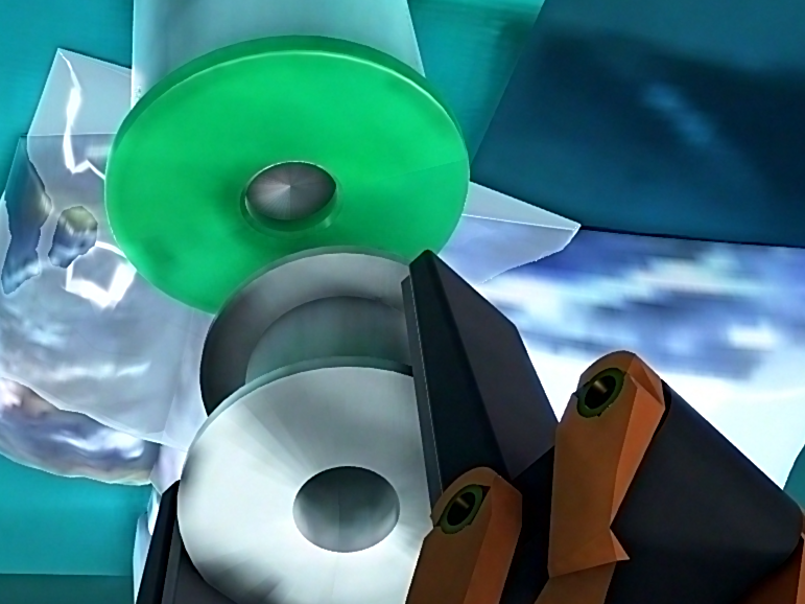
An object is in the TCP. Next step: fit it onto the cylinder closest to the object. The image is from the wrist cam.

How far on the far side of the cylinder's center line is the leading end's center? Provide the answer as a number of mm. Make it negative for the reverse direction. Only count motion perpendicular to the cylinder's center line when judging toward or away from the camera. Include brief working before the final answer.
Leading end at (343, 372), cylinder at (292, 201)
Gap along the axis ≈ 24.9 mm
Pushed straight on, it lands at (327, 273)
Its miss has a component of 76.6 px away from the camera
Scale that way ≈ 3.91 px/mm
Offset = 76.6 / 3.91 = 19.6 mm
=> +19.6
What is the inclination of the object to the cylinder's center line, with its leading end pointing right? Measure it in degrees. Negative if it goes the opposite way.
+4
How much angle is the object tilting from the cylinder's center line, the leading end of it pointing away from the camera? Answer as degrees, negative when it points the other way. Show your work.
If it were straight, the object would be seen about 50° from end-on
It's seen about 31° from end-on
Its rear end leans 50 - 31 = 19° towards the camera, so its leading end points away from the camera
=> +19
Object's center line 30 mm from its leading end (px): (345, 472)
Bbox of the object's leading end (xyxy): [201, 246, 482, 486]
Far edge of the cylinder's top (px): (312, 322)
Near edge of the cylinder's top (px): (267, 50)
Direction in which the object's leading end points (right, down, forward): [-0.08, -0.45, 0.89]
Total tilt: 20 degrees
